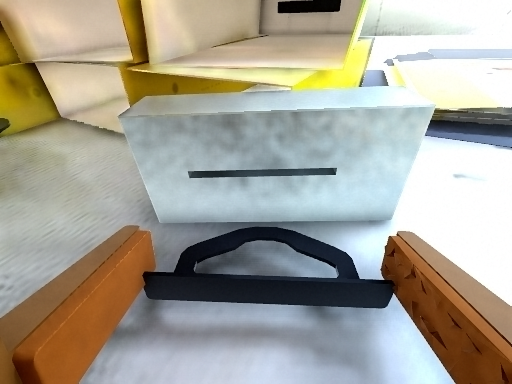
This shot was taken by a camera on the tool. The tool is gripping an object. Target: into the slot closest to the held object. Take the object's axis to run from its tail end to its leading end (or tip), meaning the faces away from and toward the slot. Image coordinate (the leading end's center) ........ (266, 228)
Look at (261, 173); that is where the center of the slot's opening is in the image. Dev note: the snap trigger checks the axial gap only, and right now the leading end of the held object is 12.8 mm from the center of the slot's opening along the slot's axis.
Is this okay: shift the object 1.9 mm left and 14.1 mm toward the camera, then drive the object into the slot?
Not yet. Swing the object's tail end 5° away from the camera, pivoting on its leading end. Turn it 2° counterclockwise, as seen from its tail end. Then make that move, and slide it straight in.
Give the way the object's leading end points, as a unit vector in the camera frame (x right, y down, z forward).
[0.05, -0.53, 0.85]
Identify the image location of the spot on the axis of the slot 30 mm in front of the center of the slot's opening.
(259, 237)
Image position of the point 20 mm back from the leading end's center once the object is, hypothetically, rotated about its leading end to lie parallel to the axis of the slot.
(265, 280)
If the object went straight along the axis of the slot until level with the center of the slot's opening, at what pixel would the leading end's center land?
(266, 204)
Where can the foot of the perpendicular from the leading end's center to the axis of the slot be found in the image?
(260, 195)
